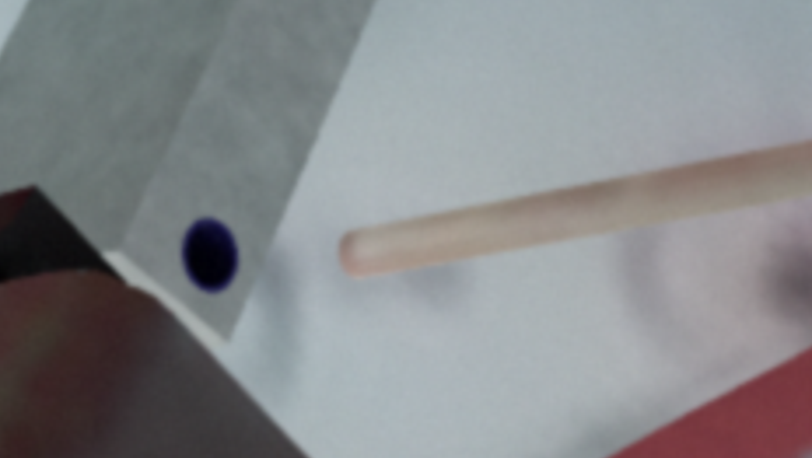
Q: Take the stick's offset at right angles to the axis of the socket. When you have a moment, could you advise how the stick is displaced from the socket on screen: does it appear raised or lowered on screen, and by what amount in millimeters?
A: Lowered, 3 mm
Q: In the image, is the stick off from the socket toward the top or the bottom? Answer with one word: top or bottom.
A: bottom
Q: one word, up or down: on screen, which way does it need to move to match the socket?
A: up
